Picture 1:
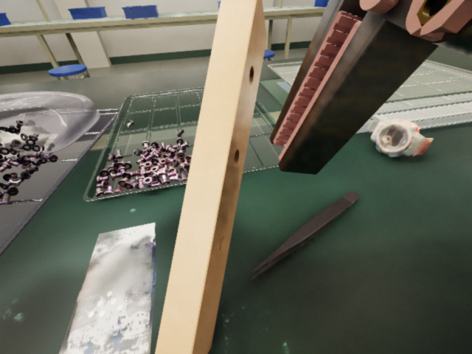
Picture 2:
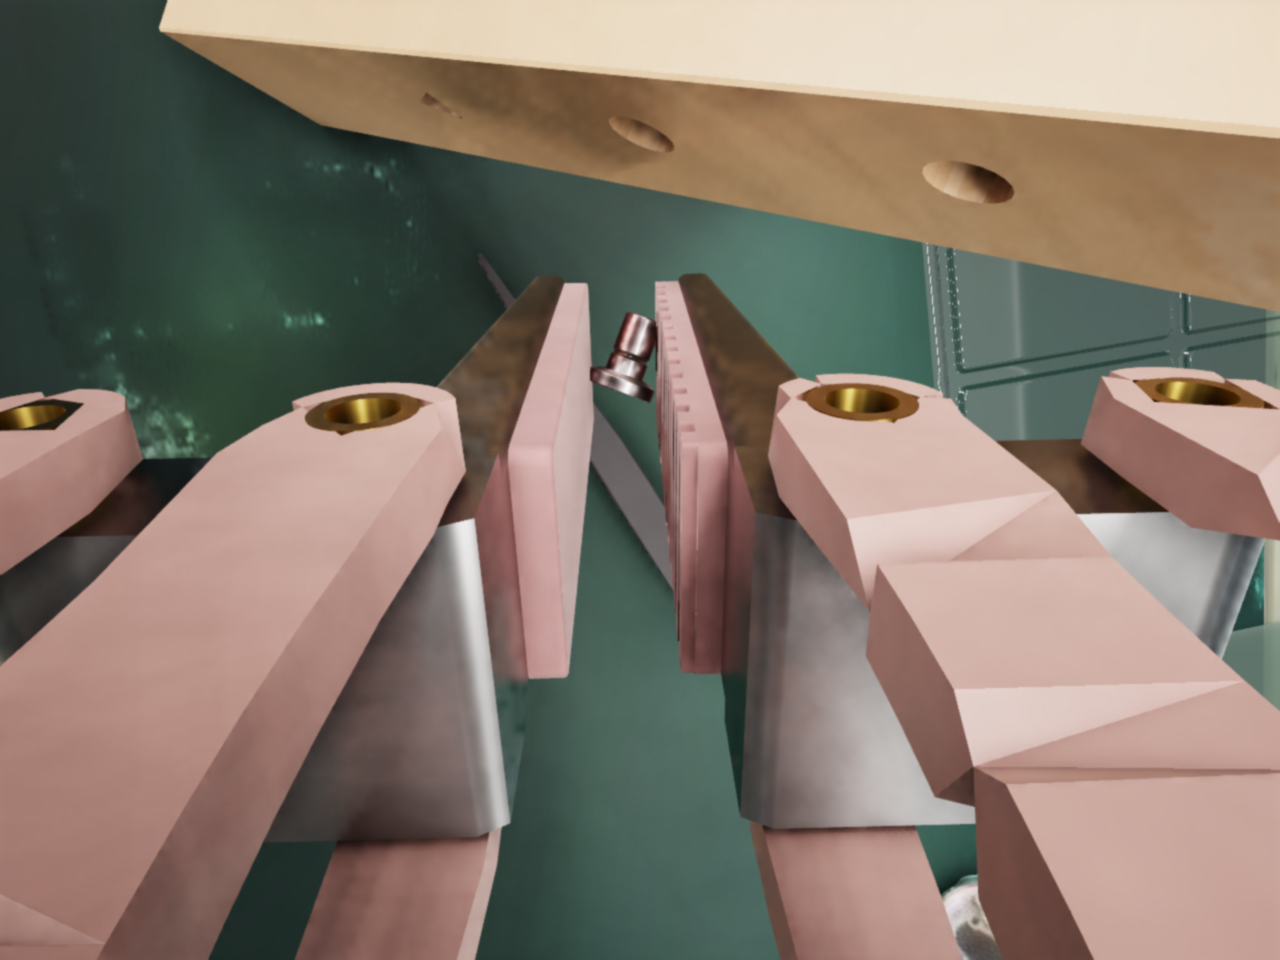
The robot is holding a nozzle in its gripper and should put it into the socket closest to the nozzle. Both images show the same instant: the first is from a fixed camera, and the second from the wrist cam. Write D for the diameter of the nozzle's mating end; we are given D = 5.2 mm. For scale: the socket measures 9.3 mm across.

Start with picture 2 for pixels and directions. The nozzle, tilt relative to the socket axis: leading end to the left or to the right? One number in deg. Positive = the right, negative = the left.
-1

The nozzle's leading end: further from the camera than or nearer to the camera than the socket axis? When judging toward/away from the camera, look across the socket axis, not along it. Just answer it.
Nearer

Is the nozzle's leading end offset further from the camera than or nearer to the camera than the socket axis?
Nearer
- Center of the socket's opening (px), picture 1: [236, 158]
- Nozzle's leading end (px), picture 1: [283, 148]
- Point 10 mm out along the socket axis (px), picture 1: [255, 161]
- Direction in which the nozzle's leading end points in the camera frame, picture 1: [-0.96, -0.17, 0.21]
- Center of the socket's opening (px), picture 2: [641, 134]
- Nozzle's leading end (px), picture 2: [644, 318]
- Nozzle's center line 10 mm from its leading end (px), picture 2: [618, 389]
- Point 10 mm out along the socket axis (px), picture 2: [614, 206]
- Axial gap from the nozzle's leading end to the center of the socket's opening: 22.5 mm
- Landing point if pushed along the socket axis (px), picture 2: [707, 155]
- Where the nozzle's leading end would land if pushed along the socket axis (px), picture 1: [241, 142]
